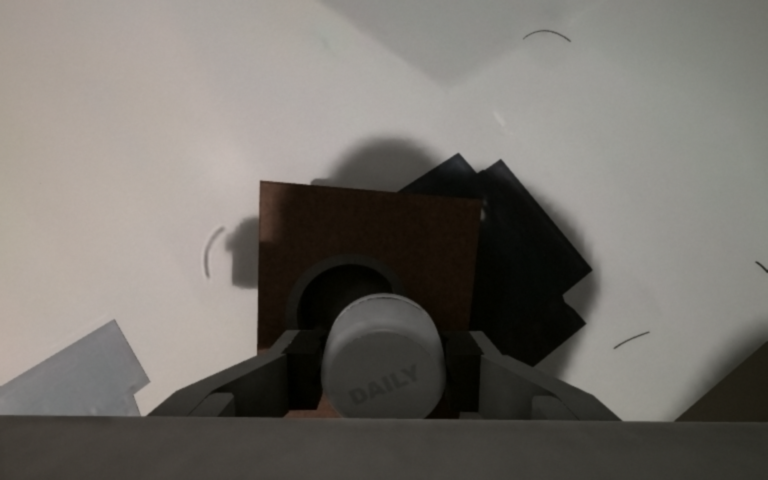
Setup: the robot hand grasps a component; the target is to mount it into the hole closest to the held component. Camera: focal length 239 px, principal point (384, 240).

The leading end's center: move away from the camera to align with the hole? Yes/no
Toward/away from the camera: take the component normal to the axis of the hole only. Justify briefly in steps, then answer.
Leading end at (383, 343), hole at (349, 313)
Gap along the axis ≈ 21.8 mm
Pushed straight in, it lands at (375, 318)
Its miss has a component of 10.9 px away from the camera
Scale that way ≈ 2.08 px/mm
Offset = 10.9 / 2.08 = 5.2 mm
=> no

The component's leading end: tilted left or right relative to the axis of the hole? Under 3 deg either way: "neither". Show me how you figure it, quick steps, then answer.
Leading end at (383, 343)
10 mm back along its center line: (383, 361)
If it were straight, that would be at (389, 359)
The difference has a component of 6.0 px left
At about 3.04 px/mm, that's 6.0 / 3.04 = 2.0 mm
Its back end leans asin(2.0 / 10) = 12° that way, so its leading end points right
=> right

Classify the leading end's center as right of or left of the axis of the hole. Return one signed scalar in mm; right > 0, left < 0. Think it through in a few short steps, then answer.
Leading end at (383, 343), hole at (349, 313)
Gap along the axis ≈ 21.8 mm
Pushed straight in, it lands at (375, 318)
Its miss has a component of 24.2 px right
Scale that way ≈ 2.22 px/mm
Offset = 24.2 / 2.22 = 10.9 mm
=> 10.9
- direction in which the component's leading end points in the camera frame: [0.01, -0.19, 0.98]
